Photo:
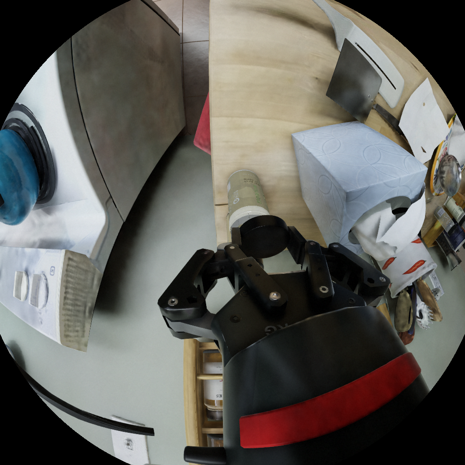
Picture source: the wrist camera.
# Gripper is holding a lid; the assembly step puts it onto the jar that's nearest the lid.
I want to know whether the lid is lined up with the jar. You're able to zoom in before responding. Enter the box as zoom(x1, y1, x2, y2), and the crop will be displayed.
zoom(210, 180, 330, 300)
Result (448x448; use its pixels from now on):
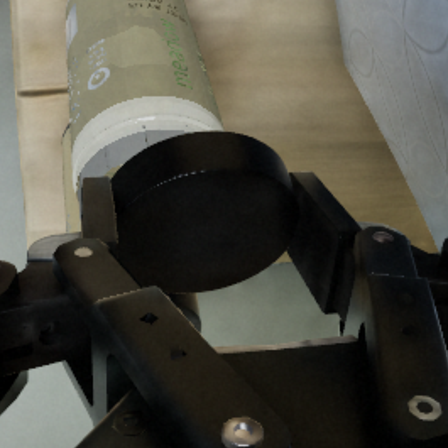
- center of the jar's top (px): (158, 206)
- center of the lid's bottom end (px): (196, 201)
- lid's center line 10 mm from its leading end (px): (203, 229)
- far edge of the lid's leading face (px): (205, 256)
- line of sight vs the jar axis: 50°
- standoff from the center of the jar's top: 5.8 mm
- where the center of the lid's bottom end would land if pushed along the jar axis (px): (193, 184)
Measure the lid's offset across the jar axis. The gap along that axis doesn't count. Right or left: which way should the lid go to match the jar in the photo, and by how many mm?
Left, 10.6 mm
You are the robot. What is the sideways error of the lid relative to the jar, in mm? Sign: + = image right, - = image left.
+10.6 mm
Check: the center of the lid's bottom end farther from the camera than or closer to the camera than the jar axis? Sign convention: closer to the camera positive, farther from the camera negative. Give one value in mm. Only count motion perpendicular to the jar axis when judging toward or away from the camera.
+6.0
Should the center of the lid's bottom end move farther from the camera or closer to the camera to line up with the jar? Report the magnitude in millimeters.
6.0 mm farther
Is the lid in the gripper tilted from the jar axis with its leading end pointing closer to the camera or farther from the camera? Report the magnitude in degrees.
1° farther
